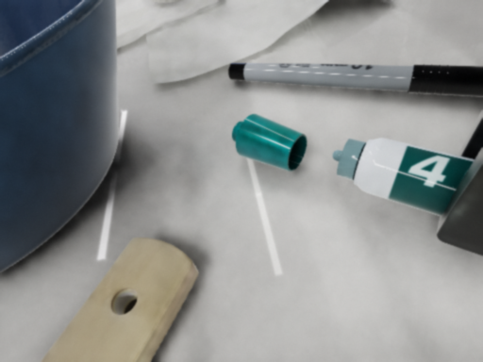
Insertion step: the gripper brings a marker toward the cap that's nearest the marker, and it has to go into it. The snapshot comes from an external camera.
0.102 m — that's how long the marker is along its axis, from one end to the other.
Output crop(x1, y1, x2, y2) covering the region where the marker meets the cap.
crop(210, 10, 460, 260)
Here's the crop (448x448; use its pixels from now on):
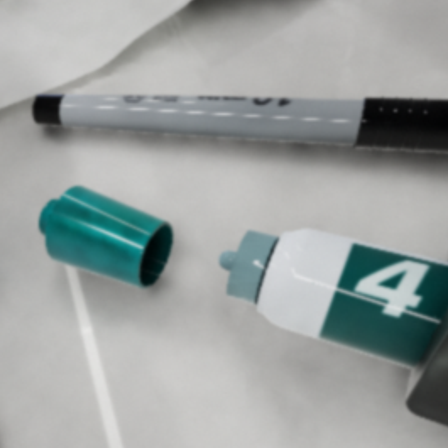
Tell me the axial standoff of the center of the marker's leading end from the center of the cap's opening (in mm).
14.0 mm
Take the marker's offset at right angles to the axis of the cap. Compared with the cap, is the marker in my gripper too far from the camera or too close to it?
It's too close to the camera.
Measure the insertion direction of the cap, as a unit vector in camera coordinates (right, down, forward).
[-0.79, -0.37, 0.50]
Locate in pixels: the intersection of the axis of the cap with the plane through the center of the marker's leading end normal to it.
(219, 279)
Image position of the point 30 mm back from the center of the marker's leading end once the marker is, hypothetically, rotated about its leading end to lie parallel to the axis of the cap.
(399, 319)
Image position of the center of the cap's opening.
(156, 255)
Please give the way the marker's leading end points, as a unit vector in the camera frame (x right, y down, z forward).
[-0.85, -0.31, 0.43]
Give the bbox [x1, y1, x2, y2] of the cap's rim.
[139, 225, 172, 285]
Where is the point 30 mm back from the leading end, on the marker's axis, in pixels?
(403, 308)
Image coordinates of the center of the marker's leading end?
(218, 257)
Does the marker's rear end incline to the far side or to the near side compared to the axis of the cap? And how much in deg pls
far side, 5°
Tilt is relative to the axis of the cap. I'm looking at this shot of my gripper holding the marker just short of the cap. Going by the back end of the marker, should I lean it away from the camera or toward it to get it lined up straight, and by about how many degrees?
Toward the camera, 5°
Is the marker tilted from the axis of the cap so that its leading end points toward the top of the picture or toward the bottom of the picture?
down
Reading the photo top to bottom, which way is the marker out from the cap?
Toward the top
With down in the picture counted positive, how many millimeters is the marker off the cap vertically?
-3.7 mm
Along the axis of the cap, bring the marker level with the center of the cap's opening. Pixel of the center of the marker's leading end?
(152, 234)
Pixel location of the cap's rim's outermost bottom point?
(144, 286)
